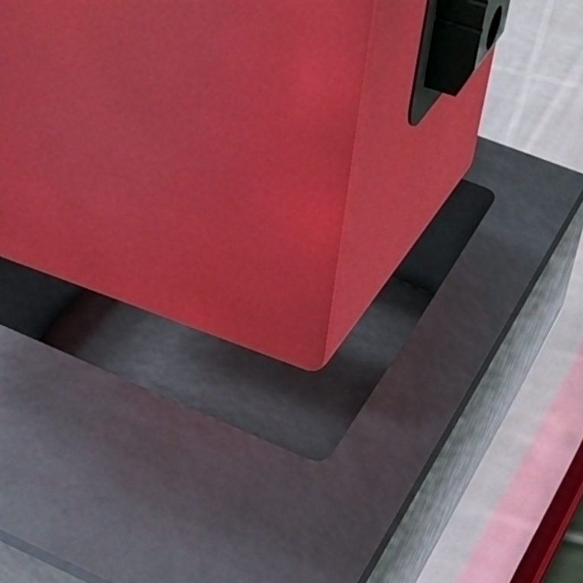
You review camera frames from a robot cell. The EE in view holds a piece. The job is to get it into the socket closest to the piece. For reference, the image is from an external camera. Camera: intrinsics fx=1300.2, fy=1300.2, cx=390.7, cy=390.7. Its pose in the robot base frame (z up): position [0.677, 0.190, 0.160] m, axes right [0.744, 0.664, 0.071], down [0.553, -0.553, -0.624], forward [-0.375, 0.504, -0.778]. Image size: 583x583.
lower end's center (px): (215,198)
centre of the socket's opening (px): (233,241)
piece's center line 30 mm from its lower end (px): (224,41)
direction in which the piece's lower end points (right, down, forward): [-0.13, 0.74, 0.66]
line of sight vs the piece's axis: 56 degrees
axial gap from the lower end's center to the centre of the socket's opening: 16.7 mm
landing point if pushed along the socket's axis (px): (218,264)
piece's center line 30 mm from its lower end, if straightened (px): (209,57)
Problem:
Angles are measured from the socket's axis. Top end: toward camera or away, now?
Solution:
away
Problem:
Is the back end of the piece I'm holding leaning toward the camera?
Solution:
No.
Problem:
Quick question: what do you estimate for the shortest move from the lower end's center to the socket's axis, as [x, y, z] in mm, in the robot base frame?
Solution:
[-2.5, 6.2, 0.0]
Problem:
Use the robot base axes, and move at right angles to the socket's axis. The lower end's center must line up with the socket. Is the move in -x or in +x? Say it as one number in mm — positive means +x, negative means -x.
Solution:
-2.5
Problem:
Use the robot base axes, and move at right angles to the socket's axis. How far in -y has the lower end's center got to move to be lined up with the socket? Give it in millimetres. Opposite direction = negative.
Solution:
-6.2
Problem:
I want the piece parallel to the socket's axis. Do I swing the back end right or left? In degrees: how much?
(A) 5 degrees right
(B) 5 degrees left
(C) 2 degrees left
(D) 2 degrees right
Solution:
B
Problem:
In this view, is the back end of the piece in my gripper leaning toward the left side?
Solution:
No
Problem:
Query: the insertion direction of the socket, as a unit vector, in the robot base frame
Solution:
[0.00, 0.00, -1.00]
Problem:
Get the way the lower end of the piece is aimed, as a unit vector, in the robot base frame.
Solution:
[0.06, -0.16, -0.98]
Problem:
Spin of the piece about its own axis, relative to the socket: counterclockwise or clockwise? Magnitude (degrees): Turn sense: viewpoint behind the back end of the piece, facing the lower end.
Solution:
counterclockwise, 3 degrees
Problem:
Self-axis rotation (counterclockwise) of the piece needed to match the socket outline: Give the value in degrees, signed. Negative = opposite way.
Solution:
-3
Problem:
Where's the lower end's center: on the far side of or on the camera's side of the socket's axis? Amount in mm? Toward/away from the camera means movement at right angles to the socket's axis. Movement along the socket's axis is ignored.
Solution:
camera's side, 6.1 mm
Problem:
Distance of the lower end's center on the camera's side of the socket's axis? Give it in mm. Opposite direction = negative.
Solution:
6.1
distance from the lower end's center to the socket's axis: 6.7 mm
